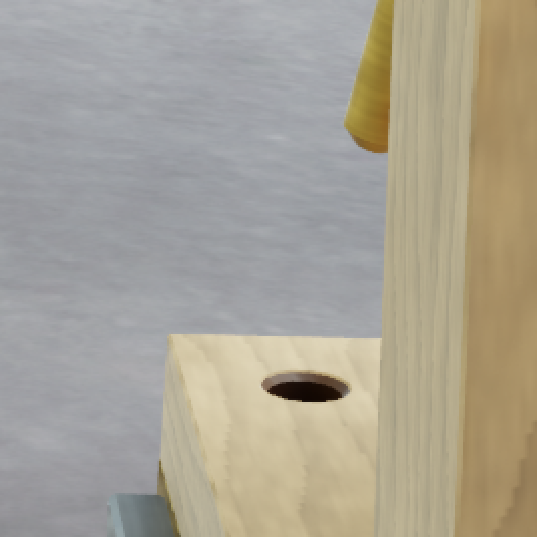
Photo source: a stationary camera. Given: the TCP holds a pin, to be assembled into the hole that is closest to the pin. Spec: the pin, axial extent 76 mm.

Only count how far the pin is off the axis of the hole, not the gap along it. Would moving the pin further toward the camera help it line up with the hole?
Yes
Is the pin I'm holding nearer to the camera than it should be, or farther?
It's farther than it should be.
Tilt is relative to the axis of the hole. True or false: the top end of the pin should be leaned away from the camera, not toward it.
True
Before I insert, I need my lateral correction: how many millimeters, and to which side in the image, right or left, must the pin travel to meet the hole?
4.2 mm, left
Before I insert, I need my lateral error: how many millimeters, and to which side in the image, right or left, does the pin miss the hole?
4.2 mm, right
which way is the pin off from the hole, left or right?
right
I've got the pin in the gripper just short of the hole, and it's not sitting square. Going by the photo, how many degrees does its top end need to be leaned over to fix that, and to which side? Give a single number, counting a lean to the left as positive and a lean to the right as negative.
10°
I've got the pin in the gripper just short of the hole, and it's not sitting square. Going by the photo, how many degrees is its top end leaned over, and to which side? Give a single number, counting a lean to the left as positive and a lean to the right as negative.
-10°
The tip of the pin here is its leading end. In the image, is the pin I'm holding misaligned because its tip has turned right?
No
